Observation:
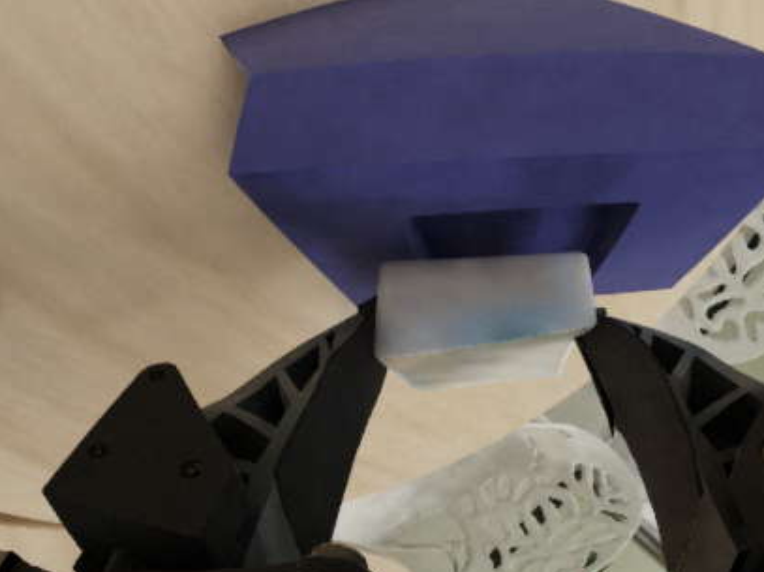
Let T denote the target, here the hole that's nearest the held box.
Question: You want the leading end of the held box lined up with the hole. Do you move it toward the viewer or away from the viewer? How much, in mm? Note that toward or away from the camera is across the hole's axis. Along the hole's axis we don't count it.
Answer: toward, 13 mm
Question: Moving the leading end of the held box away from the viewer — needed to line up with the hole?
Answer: no
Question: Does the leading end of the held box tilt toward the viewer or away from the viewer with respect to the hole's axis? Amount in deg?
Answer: away, 6 degrees
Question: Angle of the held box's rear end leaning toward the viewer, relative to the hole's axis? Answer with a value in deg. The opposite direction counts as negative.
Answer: 6
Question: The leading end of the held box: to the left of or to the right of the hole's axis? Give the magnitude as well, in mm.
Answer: left, 9 mm
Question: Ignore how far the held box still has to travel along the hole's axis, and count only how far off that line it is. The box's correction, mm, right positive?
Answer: 9 mm
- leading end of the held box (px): (485, 298)
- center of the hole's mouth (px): (515, 258)
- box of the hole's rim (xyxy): [395, 201, 641, 294]
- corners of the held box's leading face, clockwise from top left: (376, 256), (587, 248), (561, 325), (415, 331)
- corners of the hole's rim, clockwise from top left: (395, 214), (641, 201), (593, 284), (431, 294)
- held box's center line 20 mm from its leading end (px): (487, 365)
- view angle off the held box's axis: 70 degrees
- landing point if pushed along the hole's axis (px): (484, 274)
